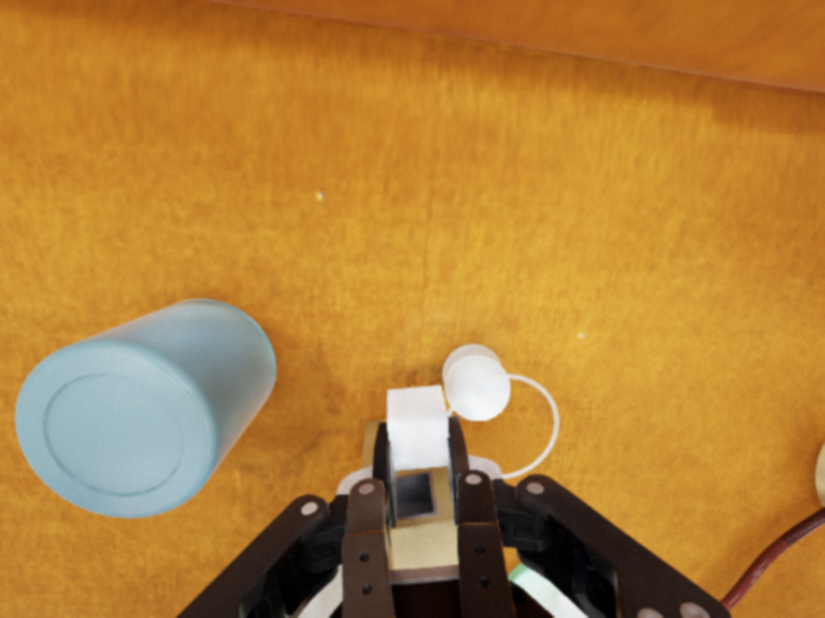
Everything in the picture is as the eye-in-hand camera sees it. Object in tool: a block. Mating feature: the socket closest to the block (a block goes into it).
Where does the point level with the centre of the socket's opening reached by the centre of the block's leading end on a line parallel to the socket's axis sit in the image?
(426, 492)

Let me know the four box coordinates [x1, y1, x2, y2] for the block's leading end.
[392, 427, 450, 471]

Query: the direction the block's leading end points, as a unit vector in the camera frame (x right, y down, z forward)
[0.07, 0.91, 0.40]

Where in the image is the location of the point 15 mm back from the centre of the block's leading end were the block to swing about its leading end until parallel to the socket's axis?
(414, 418)

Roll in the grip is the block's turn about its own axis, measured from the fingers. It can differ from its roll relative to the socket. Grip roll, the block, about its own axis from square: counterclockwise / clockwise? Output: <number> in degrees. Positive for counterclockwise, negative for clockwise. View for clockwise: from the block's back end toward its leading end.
+1

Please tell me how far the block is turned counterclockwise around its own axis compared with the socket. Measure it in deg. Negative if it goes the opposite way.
-1

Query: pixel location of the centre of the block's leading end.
(419, 448)

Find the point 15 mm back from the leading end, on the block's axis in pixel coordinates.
(417, 421)

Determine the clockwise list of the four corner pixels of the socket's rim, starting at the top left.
(376, 481), (428, 473), (433, 512), (374, 522)

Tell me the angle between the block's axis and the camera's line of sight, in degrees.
47°

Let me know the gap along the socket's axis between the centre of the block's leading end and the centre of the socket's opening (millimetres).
23.8 mm

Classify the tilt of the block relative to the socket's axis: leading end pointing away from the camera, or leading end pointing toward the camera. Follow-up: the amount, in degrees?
away, 9°

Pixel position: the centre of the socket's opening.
(403, 496)

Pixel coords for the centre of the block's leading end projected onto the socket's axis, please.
(394, 451)

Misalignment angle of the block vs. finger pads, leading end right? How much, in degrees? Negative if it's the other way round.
-1

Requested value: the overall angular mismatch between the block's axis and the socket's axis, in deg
10°
